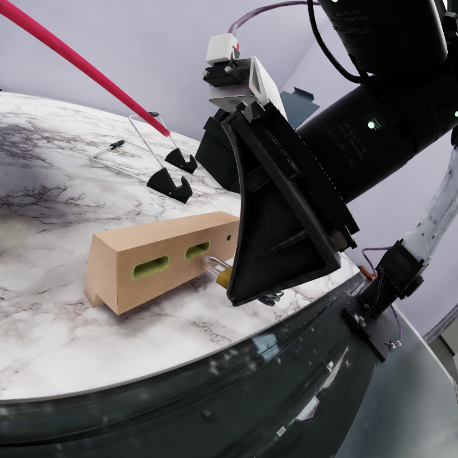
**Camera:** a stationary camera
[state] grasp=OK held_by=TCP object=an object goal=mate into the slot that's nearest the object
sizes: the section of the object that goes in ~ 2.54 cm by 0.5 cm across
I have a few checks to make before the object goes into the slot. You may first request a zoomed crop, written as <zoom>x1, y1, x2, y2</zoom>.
<zoom>140, 190, 300, 350</zoom>
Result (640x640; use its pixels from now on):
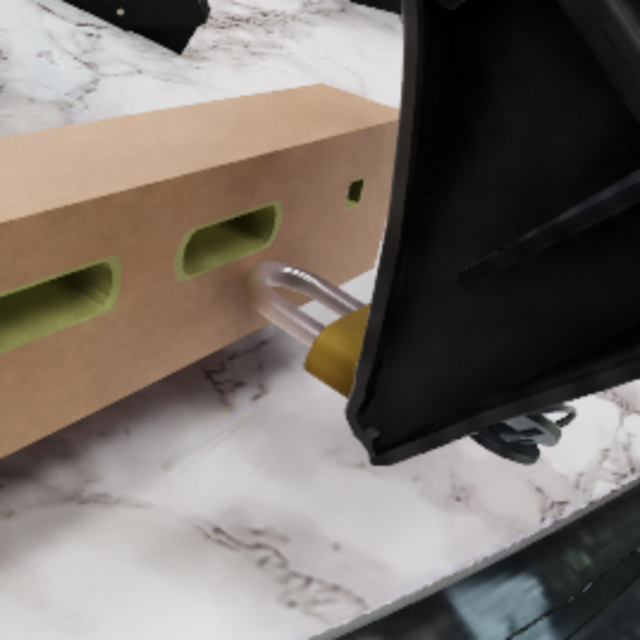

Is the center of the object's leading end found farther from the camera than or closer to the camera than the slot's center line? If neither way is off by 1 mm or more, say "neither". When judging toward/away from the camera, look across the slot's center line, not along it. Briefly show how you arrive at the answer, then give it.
Leading end at (252, 268), slot at (231, 239)
Gap along the axis ≈ 0.2 mm
Pushed straight in, it lands at (251, 267)
Its miss has a component of 29.8 px farther from the camera
Scale that way ≈ 2.44 px/mm
Offset = 29.8 / 2.44 = 12.2 mm
So: farther

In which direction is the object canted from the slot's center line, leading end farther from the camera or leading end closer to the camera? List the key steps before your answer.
If it were straight, the object would be seen about 61° from end-on
It's seen about 69° from end-on
Its back end leans 69 - 61 = 8° farther from the camera, so its leading end points closer to the camera
So: closer

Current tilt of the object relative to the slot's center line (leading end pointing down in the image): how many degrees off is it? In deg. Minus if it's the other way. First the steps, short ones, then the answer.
Leading end at (252, 268)
50 mm back along its center line: (455, 397)
If it were straight, that would be at (464, 368)
The difference has a component of 31.6 px down in the image
At about 5.21 px/mm, that's 31.6 / 5.21 = 6.1 mm
Its back end leans asin(6.1 / 50) = 7° that way, so its leading end points up in the image
So: -7

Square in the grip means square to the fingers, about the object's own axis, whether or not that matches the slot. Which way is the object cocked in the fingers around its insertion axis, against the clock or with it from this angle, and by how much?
With the clock, 9°

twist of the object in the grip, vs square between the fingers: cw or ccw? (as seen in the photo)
cw

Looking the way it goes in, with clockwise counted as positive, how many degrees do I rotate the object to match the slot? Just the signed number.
-8

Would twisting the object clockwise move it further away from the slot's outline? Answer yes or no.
Yes
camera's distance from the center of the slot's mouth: 18.0 cm
